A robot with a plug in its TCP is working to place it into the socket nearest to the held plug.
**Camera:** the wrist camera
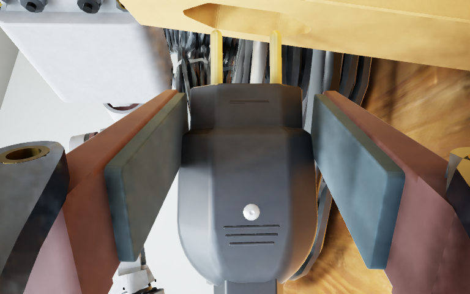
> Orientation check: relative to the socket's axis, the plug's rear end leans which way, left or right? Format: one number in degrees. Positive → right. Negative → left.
9
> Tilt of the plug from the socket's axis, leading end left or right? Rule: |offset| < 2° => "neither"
Left
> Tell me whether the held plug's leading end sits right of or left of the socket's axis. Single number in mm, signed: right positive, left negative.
0.3
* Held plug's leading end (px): (245, 30)
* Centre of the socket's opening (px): (246, 21)
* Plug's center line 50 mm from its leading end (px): (247, 187)
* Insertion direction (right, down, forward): [0.15, -0.99, -0.02]
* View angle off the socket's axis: 70°
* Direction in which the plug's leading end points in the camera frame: [-0.01, -1.00, 0.00]
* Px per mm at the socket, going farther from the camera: 1.2
